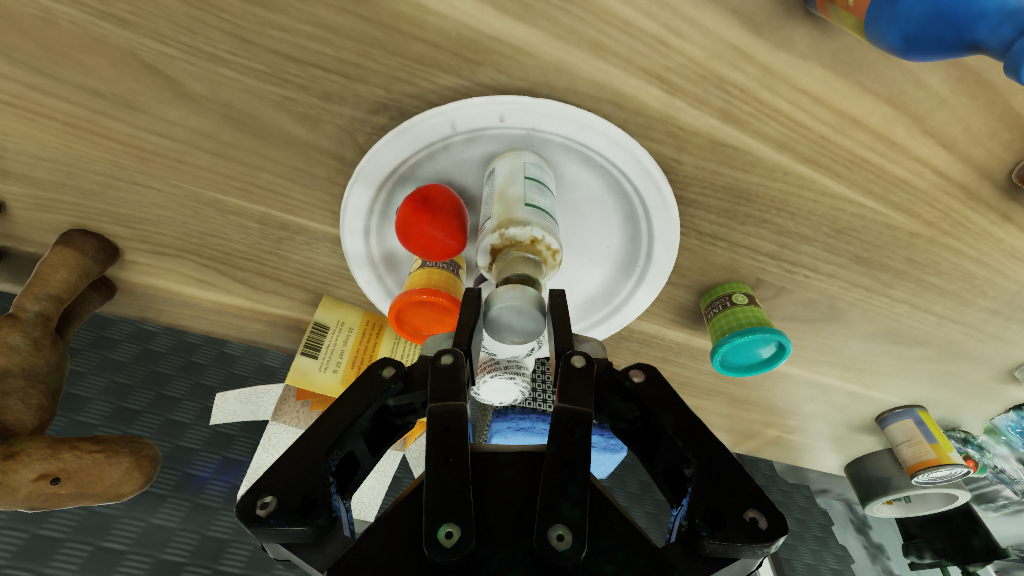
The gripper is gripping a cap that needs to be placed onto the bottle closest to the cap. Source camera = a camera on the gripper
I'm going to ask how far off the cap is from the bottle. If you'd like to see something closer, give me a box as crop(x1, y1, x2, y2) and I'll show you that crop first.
crop(450, 230, 570, 350)
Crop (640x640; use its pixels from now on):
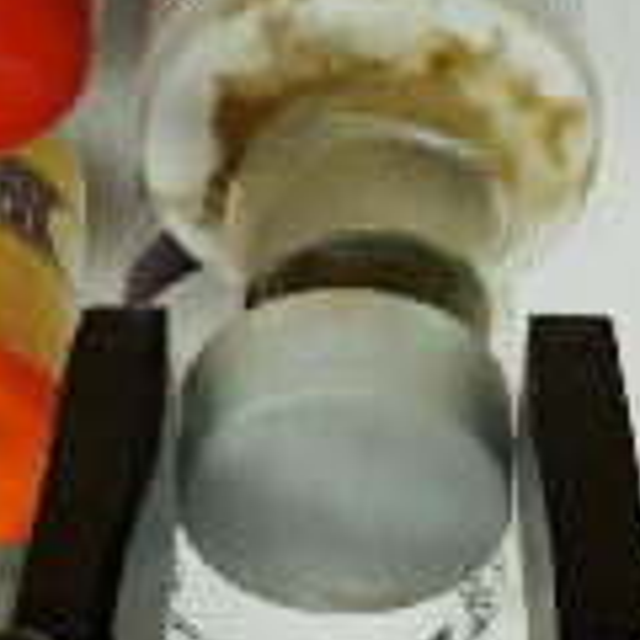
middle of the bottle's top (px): [367, 320]
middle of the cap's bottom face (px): [346, 407]
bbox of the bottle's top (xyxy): [241, 230, 493, 403]
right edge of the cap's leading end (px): [513, 410]
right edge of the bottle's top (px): [495, 322]
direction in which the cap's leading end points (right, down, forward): [0.02, -0.69, 0.73]
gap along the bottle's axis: 10.3 mm
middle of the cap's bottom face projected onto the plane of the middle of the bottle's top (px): [348, 316]
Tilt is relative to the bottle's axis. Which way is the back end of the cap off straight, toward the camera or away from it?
Toward the camera, by 3°.
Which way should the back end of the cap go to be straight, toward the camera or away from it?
Away from the camera, by 3°.
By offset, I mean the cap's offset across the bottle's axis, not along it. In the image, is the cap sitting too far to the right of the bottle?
No
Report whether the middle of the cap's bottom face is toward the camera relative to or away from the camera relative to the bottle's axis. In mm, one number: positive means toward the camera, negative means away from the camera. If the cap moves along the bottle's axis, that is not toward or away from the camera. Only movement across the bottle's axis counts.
0.4
